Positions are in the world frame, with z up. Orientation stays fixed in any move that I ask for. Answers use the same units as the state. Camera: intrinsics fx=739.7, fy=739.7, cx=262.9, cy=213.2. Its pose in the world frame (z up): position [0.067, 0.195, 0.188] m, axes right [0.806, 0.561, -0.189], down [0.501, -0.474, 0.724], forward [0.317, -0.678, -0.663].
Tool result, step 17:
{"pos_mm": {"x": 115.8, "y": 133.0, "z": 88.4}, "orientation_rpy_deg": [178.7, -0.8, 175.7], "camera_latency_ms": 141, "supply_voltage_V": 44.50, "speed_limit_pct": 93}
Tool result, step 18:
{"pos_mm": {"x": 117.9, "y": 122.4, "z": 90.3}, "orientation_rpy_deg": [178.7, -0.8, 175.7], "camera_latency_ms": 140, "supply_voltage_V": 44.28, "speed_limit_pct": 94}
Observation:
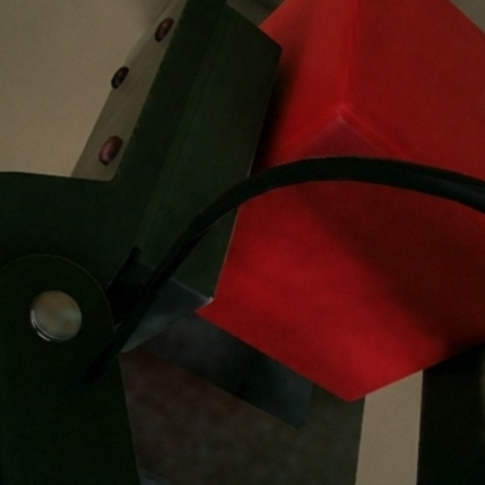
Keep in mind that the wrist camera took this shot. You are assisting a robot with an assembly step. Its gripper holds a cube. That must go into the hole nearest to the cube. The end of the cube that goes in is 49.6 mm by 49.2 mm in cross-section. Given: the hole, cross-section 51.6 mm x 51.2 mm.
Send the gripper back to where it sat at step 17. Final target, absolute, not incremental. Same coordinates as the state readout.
{"x": 115.8, "y": 133.0, "z": 88.4}
